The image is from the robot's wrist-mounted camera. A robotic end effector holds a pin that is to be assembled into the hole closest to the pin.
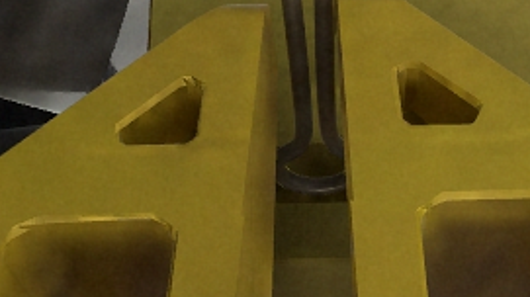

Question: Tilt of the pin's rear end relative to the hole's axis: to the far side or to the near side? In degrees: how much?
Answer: far side, 8°
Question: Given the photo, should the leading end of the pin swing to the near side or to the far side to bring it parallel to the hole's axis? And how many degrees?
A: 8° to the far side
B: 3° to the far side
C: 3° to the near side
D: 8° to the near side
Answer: A
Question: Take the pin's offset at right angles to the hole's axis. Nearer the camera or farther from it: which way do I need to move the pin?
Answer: Farther from it.
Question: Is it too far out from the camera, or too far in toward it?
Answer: Too far in toward the camera, 3 mm.
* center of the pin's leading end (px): (320, 190)
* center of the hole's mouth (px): (336, 171)
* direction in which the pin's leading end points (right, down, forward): [-0.02, 0.60, 0.80]
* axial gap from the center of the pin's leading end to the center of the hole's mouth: 3 mm
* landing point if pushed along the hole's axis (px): (320, 202)
